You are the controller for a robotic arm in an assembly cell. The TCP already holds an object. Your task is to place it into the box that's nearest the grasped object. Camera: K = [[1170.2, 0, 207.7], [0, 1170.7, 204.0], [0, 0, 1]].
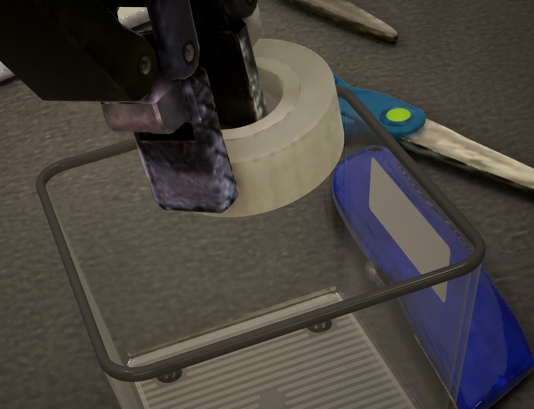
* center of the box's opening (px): (241, 206)
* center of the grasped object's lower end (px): (247, 150)
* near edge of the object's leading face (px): (259, 214)
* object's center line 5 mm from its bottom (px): (244, 136)
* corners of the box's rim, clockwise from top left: (37, 169), (336, 81), (488, 252), (113, 375)
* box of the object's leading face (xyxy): [153, 90, 344, 218]
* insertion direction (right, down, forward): [0.15, 0.80, 0.58]
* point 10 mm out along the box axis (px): (236, 176)
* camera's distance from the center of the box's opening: 31.5 cm
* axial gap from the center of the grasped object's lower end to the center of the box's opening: 5 mm
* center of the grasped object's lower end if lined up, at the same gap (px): (238, 190)
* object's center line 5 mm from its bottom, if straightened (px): (245, 135)
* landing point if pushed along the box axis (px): (250, 166)
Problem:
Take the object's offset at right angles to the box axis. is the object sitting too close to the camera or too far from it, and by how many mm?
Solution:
too far from the camera, 19 mm
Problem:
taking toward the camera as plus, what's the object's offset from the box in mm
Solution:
-19 mm
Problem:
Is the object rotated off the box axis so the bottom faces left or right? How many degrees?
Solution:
right, 4.3 deg
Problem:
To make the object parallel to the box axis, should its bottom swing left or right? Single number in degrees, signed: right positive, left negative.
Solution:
-4.3
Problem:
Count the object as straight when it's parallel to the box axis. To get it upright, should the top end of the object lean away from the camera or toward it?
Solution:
away
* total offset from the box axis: 19 mm
